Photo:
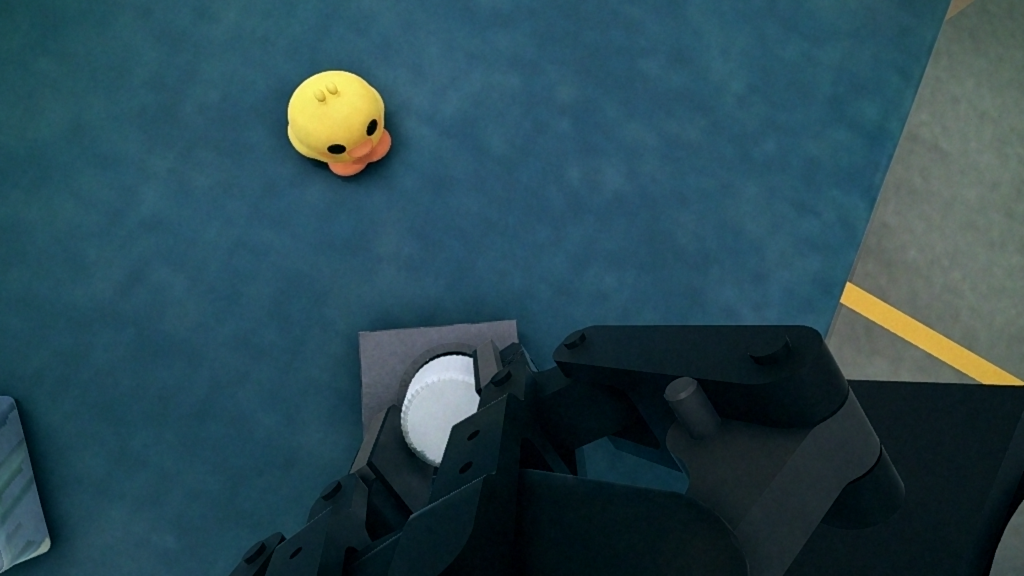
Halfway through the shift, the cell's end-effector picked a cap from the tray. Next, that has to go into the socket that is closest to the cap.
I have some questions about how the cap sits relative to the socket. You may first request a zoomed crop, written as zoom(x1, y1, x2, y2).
zoom(360, 320, 550, 510)
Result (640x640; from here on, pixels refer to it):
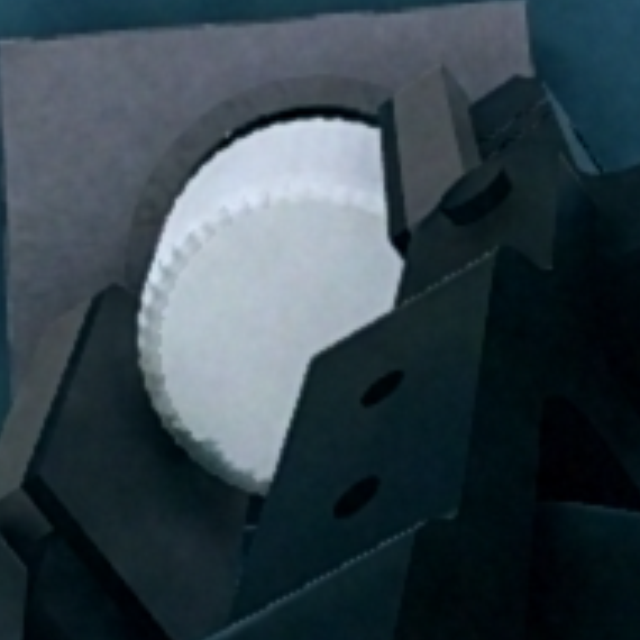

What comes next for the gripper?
Tilt the cap's tail end 2° right and 17° up in the image, pivoting on its leading end. Then slide it straight in.

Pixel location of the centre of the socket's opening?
(317, 265)

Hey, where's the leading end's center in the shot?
(320, 273)

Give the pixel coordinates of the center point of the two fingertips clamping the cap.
(312, 305)

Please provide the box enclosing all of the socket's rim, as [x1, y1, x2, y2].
[154, 103, 477, 431]

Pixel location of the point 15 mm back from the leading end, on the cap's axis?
(313, 336)

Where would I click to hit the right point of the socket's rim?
(477, 264)

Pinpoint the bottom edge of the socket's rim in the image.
(315, 431)

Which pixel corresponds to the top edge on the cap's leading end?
(320, 116)

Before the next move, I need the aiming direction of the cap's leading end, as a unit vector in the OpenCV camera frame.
[-0.07, -0.15, 0.99]

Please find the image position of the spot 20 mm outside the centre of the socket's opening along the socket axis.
(319, 280)

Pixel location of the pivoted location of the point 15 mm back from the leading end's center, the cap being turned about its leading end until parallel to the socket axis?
(321, 284)

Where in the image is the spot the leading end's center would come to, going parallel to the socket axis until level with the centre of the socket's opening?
(319, 269)
